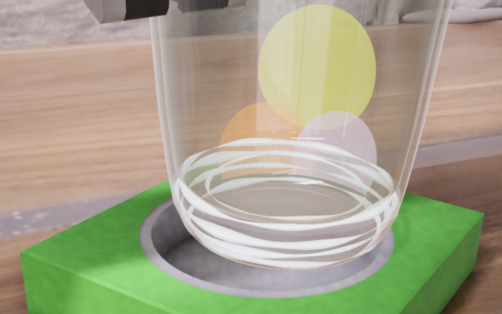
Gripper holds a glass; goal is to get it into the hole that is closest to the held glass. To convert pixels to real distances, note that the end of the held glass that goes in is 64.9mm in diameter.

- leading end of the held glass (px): (284, 222)
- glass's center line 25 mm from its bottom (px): (290, 140)
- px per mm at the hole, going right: 3.5
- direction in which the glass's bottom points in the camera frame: [-0.07, 0.90, 0.43]
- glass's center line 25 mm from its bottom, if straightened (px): (288, 140)
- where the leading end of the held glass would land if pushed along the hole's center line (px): (284, 228)
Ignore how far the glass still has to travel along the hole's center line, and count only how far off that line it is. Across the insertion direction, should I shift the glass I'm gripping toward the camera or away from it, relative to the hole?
I should shift it toward the camera.
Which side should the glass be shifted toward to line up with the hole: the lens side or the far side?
the lens side
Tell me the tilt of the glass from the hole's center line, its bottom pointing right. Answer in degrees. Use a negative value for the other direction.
-1
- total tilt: 1°
